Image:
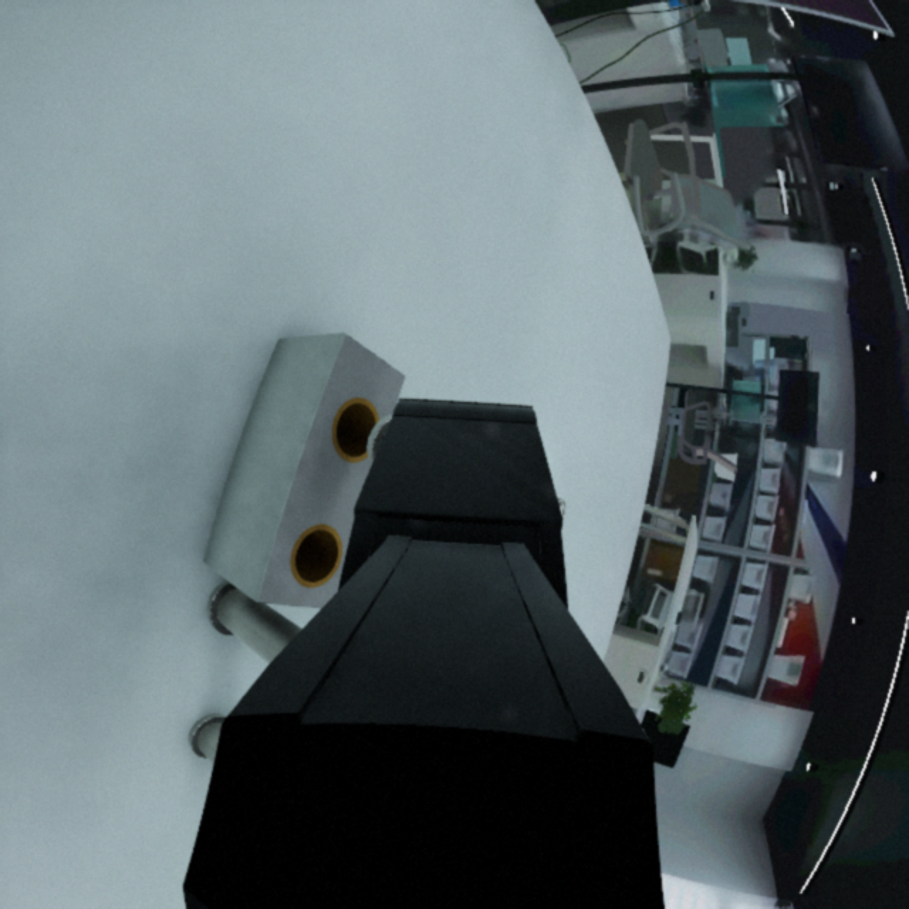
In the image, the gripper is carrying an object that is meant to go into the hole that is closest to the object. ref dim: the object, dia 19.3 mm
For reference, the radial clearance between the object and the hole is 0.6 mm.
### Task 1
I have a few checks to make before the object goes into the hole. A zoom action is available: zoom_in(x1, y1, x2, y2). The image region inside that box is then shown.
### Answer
zoom_in(260, 330, 430, 500)
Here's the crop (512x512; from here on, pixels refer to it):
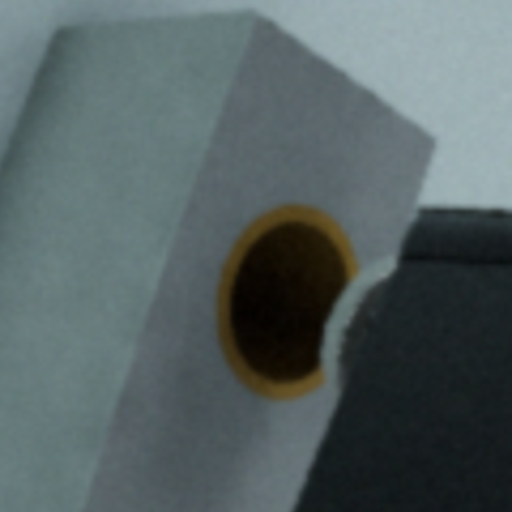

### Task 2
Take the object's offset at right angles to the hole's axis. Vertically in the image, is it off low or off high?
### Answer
Low

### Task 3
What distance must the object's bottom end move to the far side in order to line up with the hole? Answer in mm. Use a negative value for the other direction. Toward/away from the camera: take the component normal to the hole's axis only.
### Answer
7

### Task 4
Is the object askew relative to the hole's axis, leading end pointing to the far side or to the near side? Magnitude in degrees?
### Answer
far side, 3 deg

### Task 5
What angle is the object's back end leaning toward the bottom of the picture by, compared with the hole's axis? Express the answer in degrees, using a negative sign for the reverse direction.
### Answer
13

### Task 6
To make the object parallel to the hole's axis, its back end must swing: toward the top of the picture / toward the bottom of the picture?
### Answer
up
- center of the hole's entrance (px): (291, 302)
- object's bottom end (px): (389, 334)
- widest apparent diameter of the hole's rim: 162 px
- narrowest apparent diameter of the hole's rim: 118 px
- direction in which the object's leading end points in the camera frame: [-0.73, -0.35, 0.59]

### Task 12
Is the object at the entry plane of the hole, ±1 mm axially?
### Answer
no
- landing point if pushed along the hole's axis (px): (247, 312)
